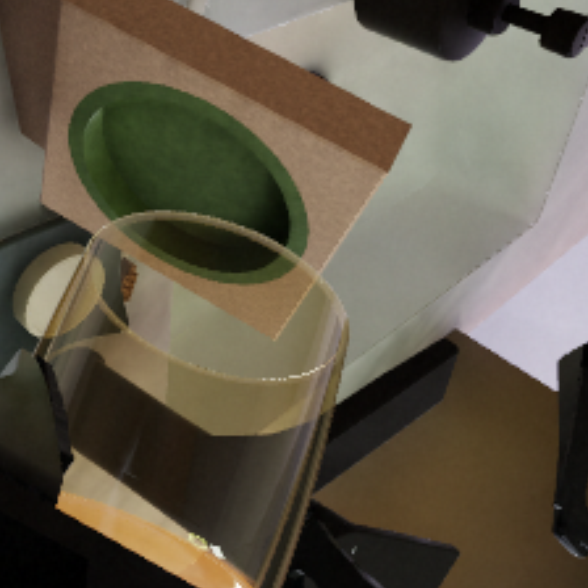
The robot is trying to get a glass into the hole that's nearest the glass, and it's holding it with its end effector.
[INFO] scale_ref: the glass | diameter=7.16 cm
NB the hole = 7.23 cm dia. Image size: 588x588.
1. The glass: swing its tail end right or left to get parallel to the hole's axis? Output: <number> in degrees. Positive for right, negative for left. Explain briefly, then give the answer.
Leading end at (211, 303)
50 mm back along its center line: (146, 483)
If it were straight, that would be at (112, 469)
The difference has a component of 35.4 px right
At about 4.52 px/mm, that's 35.4 / 4.52 = 7.8 mm
Its tail end leans asin(7.8 / 50) = 9° that way, so its leading end points left
Answer: -9
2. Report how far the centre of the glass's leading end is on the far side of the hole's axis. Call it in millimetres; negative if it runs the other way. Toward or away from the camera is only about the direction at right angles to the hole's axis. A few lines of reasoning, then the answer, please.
Leading end at (211, 303), hole at (181, 191)
Gap along the axis ≈ 39.4 mm
Pushed straight in, it lands at (272, 202)
Its miss has a component of 40.4 px to the near side
Scale that way ≈ 2.01 px/mm
Offset = 40.4 / 2.01 = 20.1 mm
Answer: -20.1
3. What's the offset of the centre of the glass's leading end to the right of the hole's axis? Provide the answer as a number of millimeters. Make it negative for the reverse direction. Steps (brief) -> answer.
Leading end at (211, 303), hole at (181, 191)
Gap along the axis ≈ 39.4 mm
Pushed straight in, it lands at (272, 202)
Its miss has a component of 81.8 px right
Scale that way ≈ 3.34 px/mm
Offset = 81.8 / 3.34 = 24.5 mm
Answer: 24.5
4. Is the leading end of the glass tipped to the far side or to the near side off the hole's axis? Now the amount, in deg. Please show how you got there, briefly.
If it were straight, the glass would be seen about 60° from end-on
It's seen about 58° from end-on
Its tail end leans 60 - 58 = 2° to the near side, so its leading end points to the far side
Answer: Far side, 2°
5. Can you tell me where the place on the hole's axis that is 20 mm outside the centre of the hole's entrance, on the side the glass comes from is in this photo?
(150, 236)
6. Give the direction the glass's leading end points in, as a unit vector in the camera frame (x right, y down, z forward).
[0.33, -0.70, 0.64]
